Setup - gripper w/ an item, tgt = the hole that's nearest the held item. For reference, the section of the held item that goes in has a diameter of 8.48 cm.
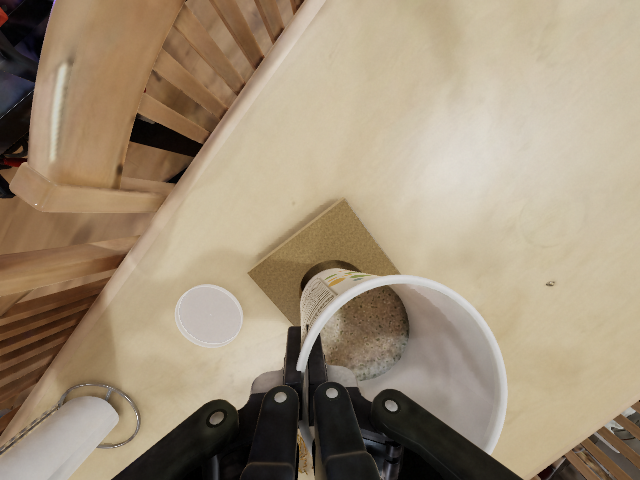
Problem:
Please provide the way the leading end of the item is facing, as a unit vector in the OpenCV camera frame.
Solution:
[-0.08, 0.09, 0.99]
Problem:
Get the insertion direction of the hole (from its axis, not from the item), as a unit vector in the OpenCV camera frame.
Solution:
[0.00, -0.21, 0.98]
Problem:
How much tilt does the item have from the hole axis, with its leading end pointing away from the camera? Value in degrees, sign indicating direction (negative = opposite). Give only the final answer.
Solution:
17
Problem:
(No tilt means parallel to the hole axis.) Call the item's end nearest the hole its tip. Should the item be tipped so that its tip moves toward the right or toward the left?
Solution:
Its tip should move toward the right.
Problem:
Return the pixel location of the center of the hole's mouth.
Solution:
(334, 293)
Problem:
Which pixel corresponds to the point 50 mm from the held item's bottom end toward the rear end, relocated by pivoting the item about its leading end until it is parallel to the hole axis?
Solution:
(340, 331)
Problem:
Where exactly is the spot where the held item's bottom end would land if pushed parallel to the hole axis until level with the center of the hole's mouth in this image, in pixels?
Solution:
(335, 294)
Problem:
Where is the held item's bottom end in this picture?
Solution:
(336, 305)
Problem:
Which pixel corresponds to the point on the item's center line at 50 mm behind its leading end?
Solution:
(345, 315)
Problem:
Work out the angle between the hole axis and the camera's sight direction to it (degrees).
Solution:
26 degrees
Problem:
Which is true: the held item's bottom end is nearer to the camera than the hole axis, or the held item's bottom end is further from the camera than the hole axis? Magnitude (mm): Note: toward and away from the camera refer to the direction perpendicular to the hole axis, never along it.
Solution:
Further, 1.2 mm
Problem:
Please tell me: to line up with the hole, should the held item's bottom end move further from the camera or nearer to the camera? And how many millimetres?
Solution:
Nearer, 1.2 mm
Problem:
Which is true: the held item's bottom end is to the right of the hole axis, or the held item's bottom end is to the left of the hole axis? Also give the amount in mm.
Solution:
Right, 1.1 mm
